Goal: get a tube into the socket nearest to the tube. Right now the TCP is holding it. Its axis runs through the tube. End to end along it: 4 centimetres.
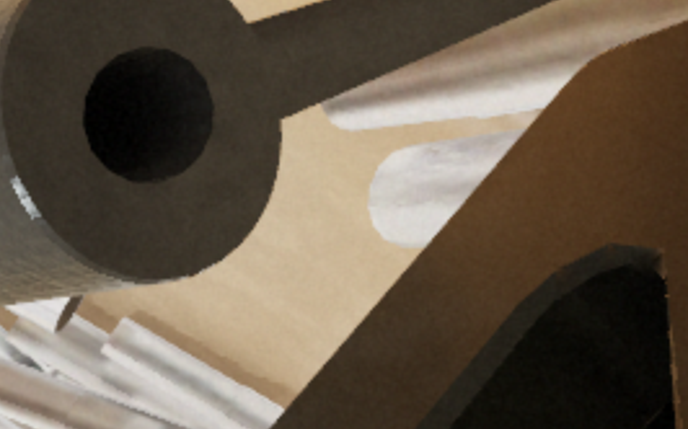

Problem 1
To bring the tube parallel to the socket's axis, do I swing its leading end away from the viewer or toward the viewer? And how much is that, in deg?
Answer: toward, 4°
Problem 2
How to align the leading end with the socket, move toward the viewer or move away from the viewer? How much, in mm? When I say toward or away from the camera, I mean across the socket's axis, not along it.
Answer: toward, 5.5 mm
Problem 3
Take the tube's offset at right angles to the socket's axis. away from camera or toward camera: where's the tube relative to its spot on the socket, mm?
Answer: away from camera, 5.5 mm
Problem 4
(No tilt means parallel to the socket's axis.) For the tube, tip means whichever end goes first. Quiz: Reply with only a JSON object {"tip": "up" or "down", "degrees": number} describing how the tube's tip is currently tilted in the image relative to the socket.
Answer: {"tip": "up", "degrees": 3}
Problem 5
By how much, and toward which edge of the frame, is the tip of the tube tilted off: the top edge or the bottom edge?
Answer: 3° toward the top edge
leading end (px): (414, 196)
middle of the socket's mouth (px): (150, 114)
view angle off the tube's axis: 39°
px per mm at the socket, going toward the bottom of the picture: 18.9
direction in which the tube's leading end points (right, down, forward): [-0.66, 0.03, 0.75]
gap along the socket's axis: 12.8 mm
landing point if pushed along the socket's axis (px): (258, 222)
